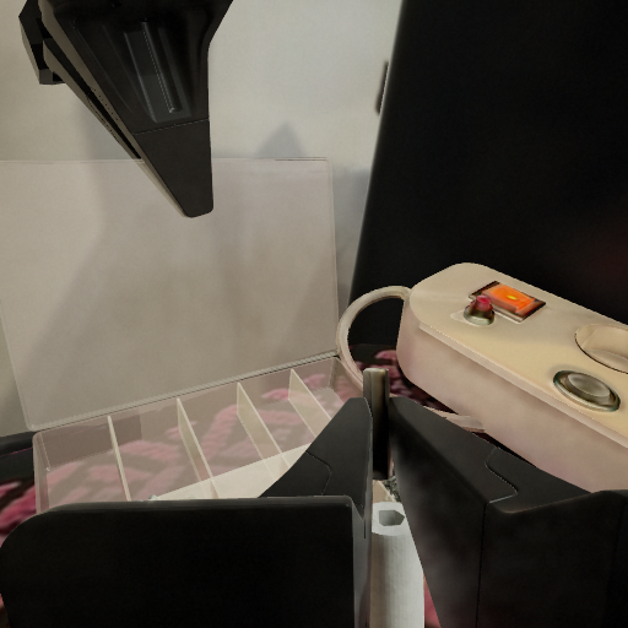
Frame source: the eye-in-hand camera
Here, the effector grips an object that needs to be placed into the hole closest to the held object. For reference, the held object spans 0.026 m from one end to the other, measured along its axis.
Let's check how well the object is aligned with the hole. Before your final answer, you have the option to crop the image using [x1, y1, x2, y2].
[250, 320, 490, 560]
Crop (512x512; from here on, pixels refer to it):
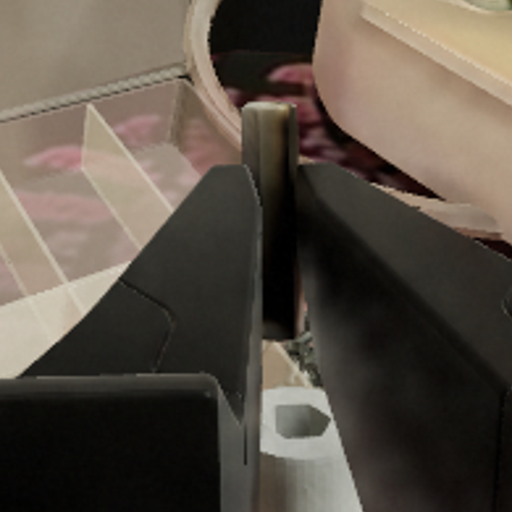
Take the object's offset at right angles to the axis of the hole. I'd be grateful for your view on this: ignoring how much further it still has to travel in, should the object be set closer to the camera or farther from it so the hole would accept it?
farther
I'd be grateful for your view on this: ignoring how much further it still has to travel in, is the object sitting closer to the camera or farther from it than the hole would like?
closer
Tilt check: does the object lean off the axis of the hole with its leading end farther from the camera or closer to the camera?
Closer
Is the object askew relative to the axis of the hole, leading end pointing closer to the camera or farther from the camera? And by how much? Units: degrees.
Closer, 4.8°
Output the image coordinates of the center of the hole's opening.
(297,420)
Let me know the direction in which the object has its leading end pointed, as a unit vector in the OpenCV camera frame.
[0.04, 1.00, 0.00]
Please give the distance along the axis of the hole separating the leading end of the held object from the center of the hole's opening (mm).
11.2 mm
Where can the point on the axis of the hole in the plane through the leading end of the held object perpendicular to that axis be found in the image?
(294,327)
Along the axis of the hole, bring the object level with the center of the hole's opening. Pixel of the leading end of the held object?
(279,427)
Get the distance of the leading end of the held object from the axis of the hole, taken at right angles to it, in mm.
2.6 mm
